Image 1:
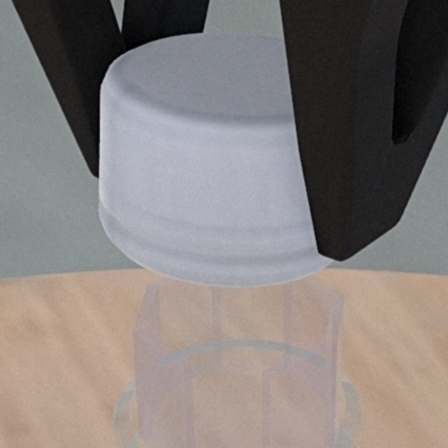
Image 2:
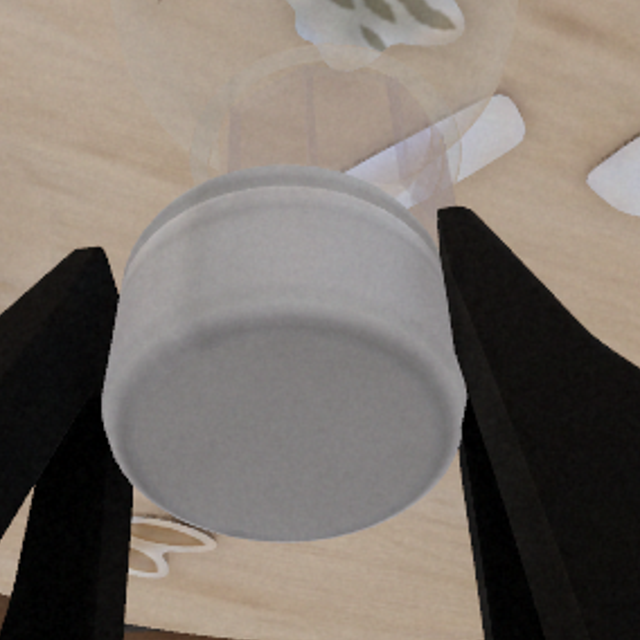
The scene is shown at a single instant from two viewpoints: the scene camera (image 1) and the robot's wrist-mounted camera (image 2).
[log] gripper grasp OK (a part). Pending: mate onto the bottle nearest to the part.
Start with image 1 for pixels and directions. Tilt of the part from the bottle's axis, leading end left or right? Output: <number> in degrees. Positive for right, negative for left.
-4
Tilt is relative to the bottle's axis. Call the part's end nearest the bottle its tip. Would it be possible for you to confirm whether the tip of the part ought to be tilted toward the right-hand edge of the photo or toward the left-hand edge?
It ought to be tilted toward the right-hand edge.
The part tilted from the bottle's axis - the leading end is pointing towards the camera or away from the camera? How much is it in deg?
towards, 5°
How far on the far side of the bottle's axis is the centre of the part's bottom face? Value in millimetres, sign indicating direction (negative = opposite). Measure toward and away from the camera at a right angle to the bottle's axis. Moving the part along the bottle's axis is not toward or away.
6.8
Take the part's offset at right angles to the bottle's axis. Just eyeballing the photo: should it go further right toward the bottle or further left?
It should go further right.
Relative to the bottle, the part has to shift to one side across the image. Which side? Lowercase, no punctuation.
right
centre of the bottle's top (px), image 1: (239, 313)
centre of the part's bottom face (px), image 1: (227, 233)
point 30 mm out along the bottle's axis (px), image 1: (235, 99)
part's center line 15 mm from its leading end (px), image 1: (233, 124)
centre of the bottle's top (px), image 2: (336, 257)
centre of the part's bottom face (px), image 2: (284, 284)
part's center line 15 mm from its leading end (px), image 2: (284, 390)
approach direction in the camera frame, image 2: [0.07, -0.73, 0.68]
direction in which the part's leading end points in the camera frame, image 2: [0.09, -0.64, 0.76]
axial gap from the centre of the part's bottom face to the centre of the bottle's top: 7.6 mm
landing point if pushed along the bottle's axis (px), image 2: (283, 231)
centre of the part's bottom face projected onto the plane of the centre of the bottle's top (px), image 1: (228, 283)
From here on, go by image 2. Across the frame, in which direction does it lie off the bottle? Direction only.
left
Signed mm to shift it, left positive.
-5.5 mm
